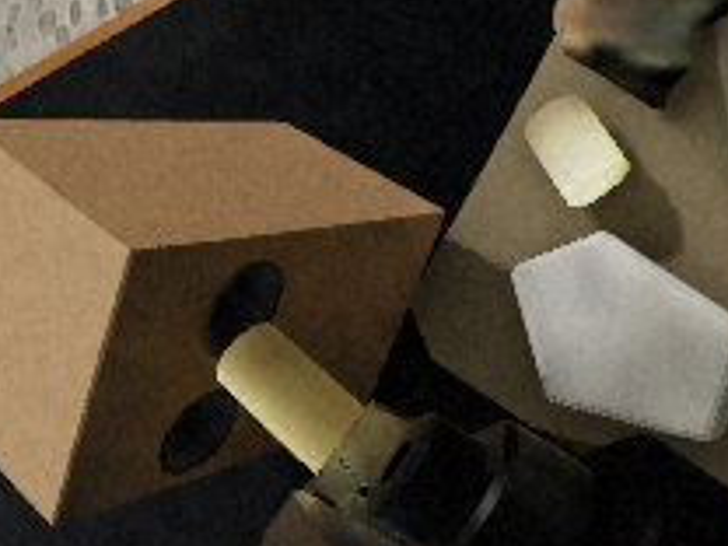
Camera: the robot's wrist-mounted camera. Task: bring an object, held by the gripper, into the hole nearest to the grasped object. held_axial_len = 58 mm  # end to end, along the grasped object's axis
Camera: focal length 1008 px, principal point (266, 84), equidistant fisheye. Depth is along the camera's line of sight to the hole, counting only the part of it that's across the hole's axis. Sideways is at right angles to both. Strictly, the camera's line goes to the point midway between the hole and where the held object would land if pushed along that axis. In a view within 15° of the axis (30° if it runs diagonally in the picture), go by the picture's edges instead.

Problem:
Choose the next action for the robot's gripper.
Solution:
Swing the object's back end 6.0° up in the image and 3.9° toward the camera, pivoting on its leading end. Shift the object 6 mm up in the image. Then push it straight in.
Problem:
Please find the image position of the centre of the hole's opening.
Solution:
(242, 310)
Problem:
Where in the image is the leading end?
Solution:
(246, 353)
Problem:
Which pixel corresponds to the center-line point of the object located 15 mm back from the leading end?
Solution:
(304, 407)
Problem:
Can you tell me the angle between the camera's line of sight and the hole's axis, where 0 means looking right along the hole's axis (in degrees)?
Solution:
58.1°
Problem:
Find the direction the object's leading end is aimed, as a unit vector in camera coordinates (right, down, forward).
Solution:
[-0.66, -0.48, 0.58]
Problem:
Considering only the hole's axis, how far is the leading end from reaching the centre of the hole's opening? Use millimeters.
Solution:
6 mm
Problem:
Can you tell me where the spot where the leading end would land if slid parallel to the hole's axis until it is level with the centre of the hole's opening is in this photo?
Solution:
(221, 334)
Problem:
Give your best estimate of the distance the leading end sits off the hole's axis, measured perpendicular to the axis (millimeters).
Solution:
6 mm
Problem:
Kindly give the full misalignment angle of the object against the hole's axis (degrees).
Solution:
7.1°
